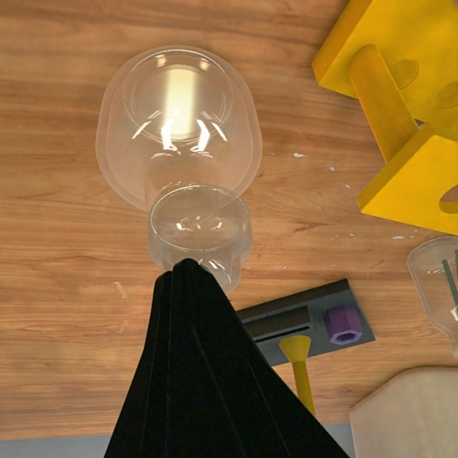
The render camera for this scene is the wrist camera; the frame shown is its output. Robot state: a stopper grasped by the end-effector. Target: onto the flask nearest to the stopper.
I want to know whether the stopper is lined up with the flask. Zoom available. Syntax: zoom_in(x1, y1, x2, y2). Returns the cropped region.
zoom_in(110, 100, 310, 300)
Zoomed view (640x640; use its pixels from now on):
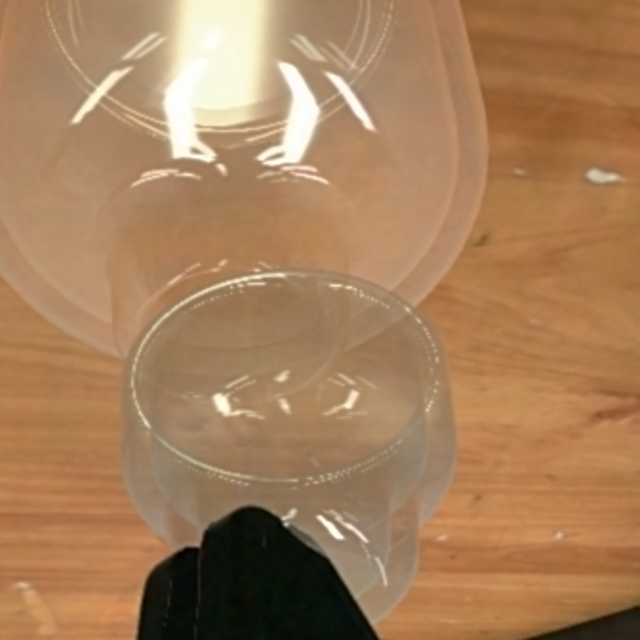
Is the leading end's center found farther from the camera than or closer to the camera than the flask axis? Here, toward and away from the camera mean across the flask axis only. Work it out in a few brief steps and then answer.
Leading end at [286, 384], flask at [233, 339]
Gap along the axis ≈ 14.5 mm
Pushed straight on, it lands at [280, 294]
Its miss has a component of 43.2 px closer to the camera
Scale that way ≈ 5.29 px/mm
Offset = 43.2 / 5.29 = 8.2 mm
Answer: Closer
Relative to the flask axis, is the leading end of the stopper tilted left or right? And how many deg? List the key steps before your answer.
Leading end at [286, 384]
20 mm back along its center line: [294, 517]
If it were straight, that would be at [295, 524]
The difference has a component of 0.3 px left
At about 9.08 px/mm, that's 0.3 / 9.08 = 0.0 mm
Its rear end leans asin(0.0 / 20) = 0° that way
Answer: 0 degrees
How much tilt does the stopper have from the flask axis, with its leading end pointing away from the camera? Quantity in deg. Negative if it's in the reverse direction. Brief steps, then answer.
Leading end at [286, 384]
20 mm back along its center line: [294, 517]
If it were straight, that would be at [295, 524]
The difference has a component of 6.1 px closer to the camera
At about 5.1 px/mm, that's 6.1 / 5.1 = 1.2 mm
Its rear end leans asin(1.2 / 20) = 3° that way, so its leading end points farther from the camera
Answer: 3
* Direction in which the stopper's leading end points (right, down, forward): [-0.09, -0.75, 0.66]
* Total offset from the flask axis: 10.3 mm
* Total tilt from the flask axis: 3 degrees
